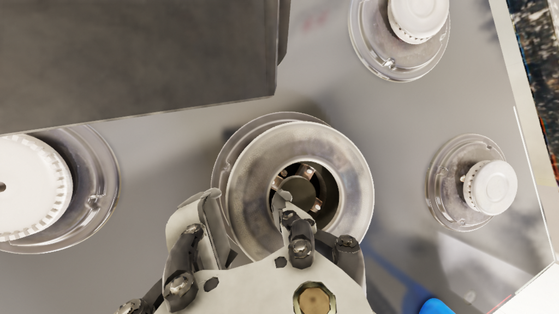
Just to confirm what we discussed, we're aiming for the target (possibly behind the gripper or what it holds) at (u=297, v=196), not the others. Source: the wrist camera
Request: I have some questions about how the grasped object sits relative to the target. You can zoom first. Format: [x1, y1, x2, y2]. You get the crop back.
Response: [170, 40, 440, 310]
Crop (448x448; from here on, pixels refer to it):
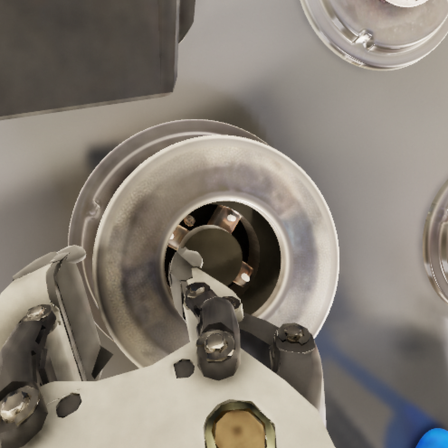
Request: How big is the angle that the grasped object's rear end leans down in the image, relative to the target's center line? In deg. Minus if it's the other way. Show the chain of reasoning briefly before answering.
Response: Leading end at x=224, y=261
10 mm back along its center line: x=230, y=265
If it were straight, that would be at x=230, y=267
The difference has a component of 1.7 px up in the image
At about 1.94 px/mm, that's 1.7 / 1.94 = 0.9 mm
Its rear end leans asin(0.9 / 10) = 5° that way, so its leading end points down in the image
Answer: -5
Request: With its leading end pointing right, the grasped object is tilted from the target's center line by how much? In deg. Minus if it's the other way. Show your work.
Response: Leading end at x=224, y=261
10 mm back along its center line: x=230, y=265
If it were straight, that would be at x=230, y=267
The difference has a component of 0.3 px right
At about 1.9 px/mm, that's 0.3 / 1.9 = 0.2 mm
Its rear end leans asin(0.2 / 10) = 1° that way, so its leading end points left
Answer: -1
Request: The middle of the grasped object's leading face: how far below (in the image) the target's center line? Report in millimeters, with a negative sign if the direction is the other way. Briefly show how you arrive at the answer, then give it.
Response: Leading end at x=224, y=261, target at x=211, y=260
Gap along the axis ≈ 22.8 mm
Pushed straight on, it lands at x=213, y=250
Its miss has a component of 9.3 px up in the image
Scale that way ≈ 1.59 px/mm
Offset = 9.3 / 1.59 = 5.8 mm
Answer: -5.8
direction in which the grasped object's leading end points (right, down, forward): [-0.18, 0.03, 0.98]
